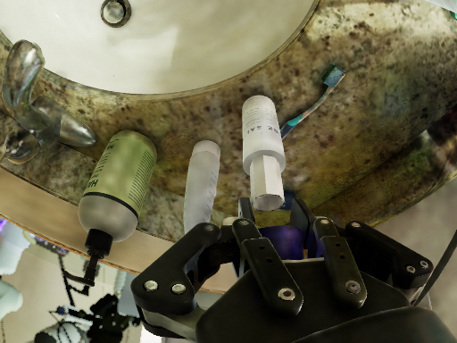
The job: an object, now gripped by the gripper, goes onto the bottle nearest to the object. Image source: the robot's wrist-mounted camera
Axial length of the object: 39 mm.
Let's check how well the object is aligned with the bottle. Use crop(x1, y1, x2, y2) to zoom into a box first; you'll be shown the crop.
crop(210, 180, 310, 280)
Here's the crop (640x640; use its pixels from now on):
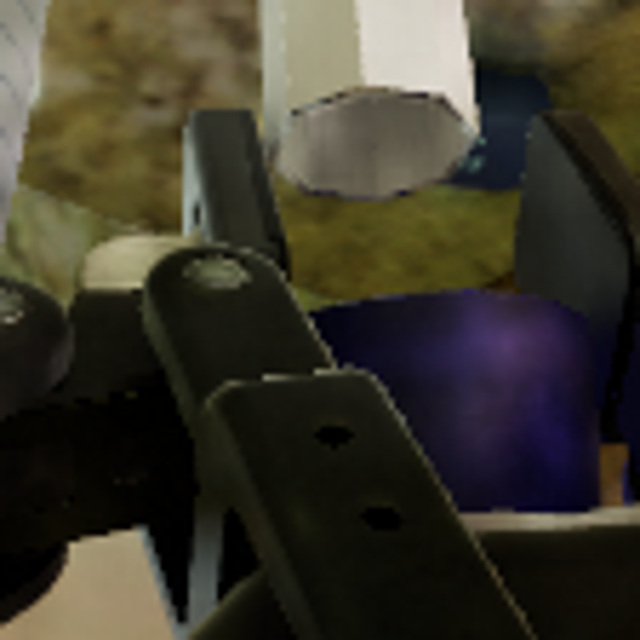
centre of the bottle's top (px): (372, 147)
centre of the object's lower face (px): (420, 343)
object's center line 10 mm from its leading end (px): (425, 438)
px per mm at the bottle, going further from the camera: 5.0
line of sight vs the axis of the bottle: 56.7 degrees
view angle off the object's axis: 74.0 degrees
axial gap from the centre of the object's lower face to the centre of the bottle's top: 23.2 mm
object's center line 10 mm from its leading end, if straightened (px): (427, 432)
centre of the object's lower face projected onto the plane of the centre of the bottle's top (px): (404, 154)
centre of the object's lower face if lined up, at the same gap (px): (386, 337)

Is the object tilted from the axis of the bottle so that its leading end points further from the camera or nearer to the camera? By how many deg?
9.7 degrees nearer

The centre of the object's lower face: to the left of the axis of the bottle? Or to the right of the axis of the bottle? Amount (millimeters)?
3.5 mm right
